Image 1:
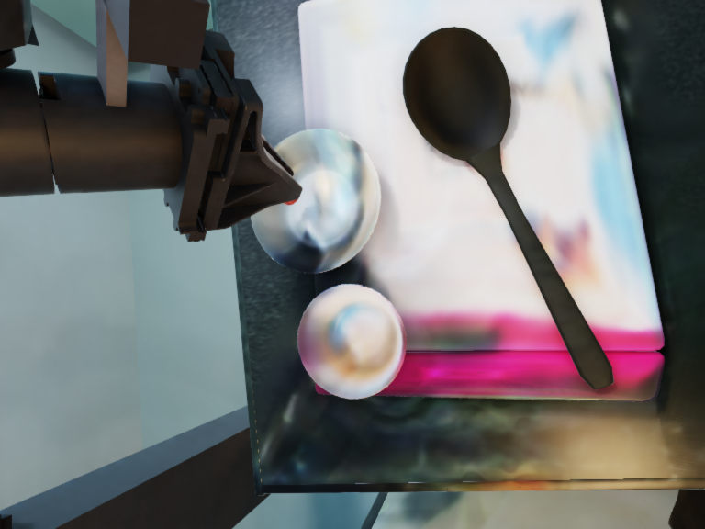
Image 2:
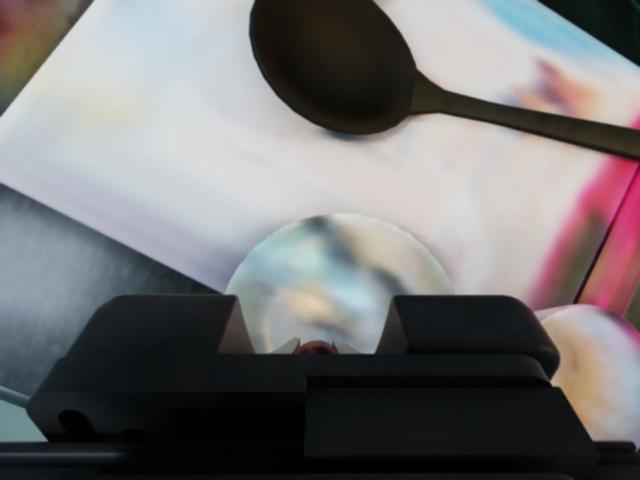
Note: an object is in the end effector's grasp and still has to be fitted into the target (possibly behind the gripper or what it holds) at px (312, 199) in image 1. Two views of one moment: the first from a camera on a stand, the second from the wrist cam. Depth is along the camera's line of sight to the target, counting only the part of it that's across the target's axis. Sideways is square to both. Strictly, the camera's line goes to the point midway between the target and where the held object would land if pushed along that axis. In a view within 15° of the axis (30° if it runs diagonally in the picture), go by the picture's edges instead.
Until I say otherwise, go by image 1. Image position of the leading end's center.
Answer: (289, 192)
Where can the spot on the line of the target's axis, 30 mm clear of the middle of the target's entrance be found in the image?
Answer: (296, 189)
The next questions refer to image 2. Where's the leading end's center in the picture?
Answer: (315, 362)
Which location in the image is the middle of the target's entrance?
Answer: (346, 332)
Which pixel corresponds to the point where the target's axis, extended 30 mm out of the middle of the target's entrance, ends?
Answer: (364, 348)
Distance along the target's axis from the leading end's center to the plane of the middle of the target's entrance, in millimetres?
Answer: 3.1 mm
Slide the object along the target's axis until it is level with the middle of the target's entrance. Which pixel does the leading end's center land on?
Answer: (314, 360)
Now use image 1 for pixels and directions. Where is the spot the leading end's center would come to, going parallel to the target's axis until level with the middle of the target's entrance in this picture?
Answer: (291, 193)
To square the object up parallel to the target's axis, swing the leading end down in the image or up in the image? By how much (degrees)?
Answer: 4 deg down
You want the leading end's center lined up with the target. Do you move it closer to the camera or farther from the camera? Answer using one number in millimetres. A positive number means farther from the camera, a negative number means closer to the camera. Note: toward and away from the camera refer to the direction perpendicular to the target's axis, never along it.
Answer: -18.7
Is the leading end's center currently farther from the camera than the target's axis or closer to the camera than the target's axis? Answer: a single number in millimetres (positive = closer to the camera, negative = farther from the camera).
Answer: -18.7
